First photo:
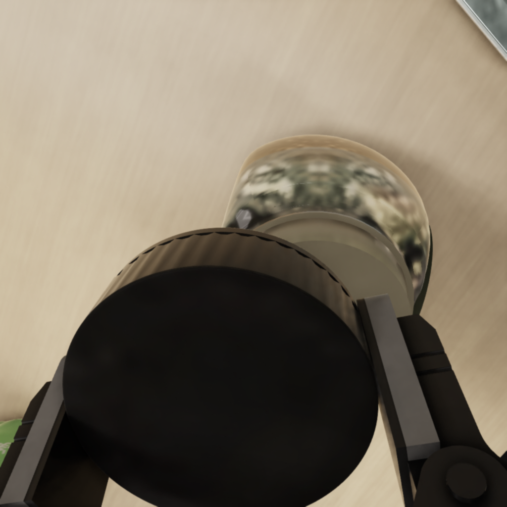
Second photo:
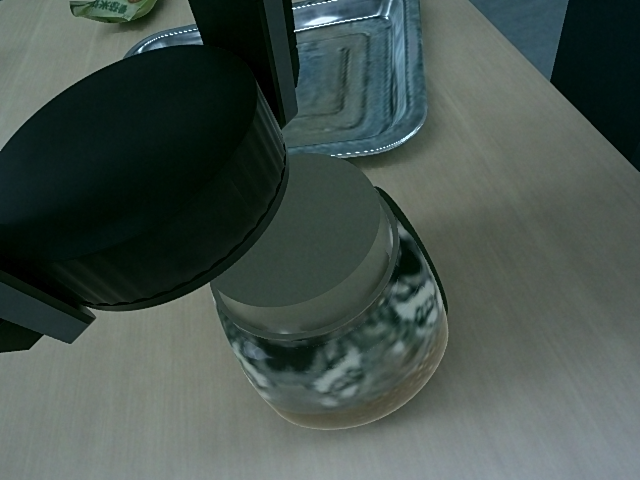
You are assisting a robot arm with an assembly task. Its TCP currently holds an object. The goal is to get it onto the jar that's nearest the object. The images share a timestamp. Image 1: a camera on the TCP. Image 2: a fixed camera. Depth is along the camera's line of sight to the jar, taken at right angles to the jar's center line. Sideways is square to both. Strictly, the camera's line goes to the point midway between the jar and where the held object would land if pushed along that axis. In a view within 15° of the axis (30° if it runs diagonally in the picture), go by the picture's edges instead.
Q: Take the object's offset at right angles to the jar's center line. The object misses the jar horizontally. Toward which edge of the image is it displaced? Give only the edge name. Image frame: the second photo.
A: left

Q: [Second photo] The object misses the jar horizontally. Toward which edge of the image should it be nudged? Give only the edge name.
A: right
